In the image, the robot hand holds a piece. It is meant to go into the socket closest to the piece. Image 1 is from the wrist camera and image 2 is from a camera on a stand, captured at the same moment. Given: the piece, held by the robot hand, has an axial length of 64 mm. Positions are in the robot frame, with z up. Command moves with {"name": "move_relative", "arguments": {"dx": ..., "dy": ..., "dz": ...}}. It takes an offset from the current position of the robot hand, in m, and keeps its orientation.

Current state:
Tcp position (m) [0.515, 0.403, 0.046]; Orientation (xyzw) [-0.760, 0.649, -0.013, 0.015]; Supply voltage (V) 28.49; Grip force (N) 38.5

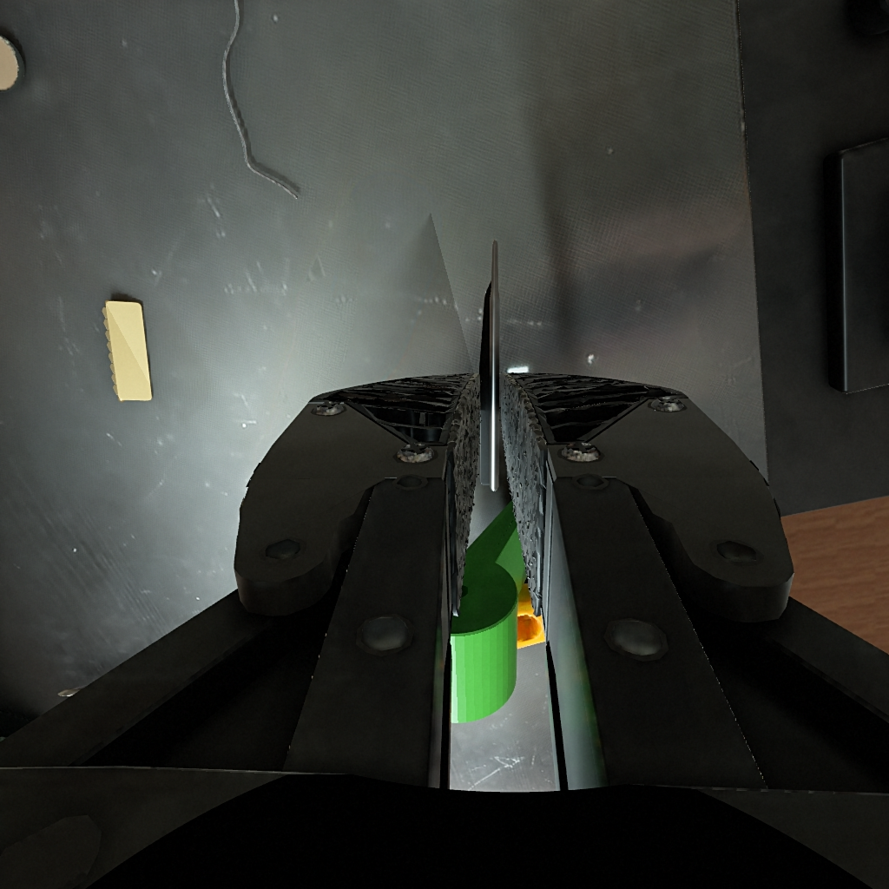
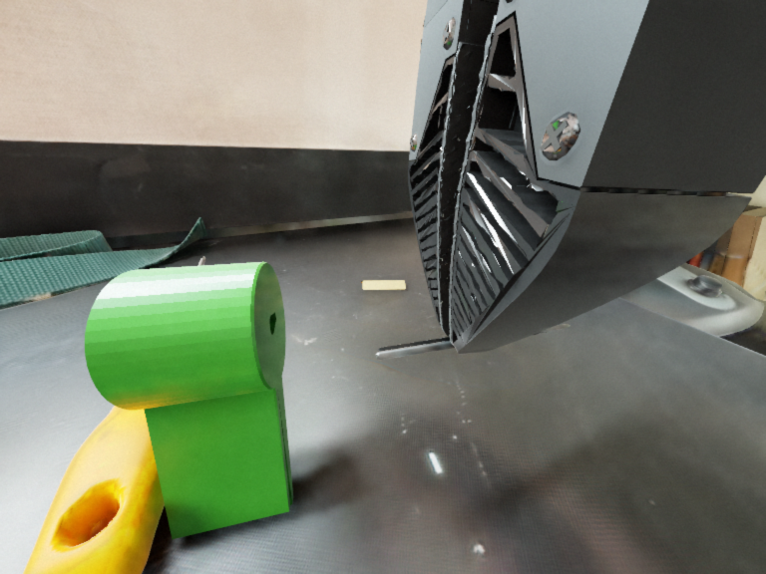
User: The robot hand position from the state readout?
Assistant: [0.515, 0.403, 0.046]
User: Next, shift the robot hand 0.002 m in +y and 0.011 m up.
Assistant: {"name": "move_relative", "arguments": {"dx": 0.000, "dy": 0.002, "dz": 0.011}}
